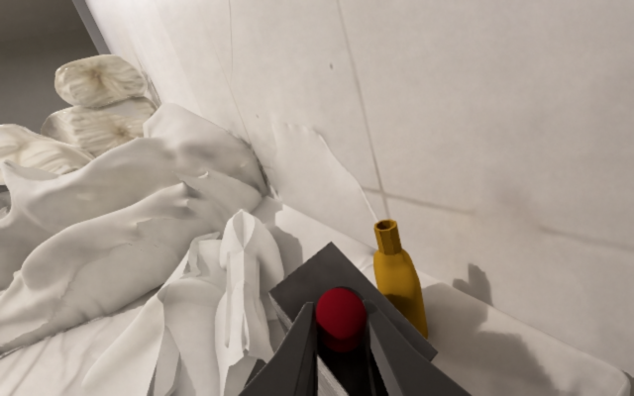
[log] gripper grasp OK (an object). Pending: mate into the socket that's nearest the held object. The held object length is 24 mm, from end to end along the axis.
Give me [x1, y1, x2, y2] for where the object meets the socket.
[270, 256, 410, 396]
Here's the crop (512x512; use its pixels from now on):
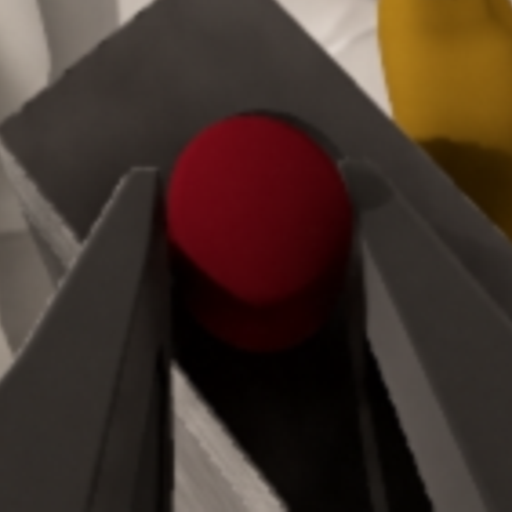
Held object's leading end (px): [254, 252]
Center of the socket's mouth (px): [269, 203]
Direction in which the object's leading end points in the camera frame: [-0.03, 0.52, 0.85]
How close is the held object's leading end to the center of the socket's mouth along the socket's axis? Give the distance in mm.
Can't tell exactly when looking along the axis: about 0 to 11 mm. A look from the side would help.
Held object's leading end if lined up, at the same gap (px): [273, 196]
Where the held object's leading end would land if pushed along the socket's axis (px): [251, 258]
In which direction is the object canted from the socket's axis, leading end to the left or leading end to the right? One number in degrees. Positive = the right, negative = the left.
+1
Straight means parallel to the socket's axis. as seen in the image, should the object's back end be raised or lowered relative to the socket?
it should be raised.
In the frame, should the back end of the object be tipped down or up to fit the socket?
up
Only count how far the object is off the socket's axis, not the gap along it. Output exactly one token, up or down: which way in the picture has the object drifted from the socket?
down
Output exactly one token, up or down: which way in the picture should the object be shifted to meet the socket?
up
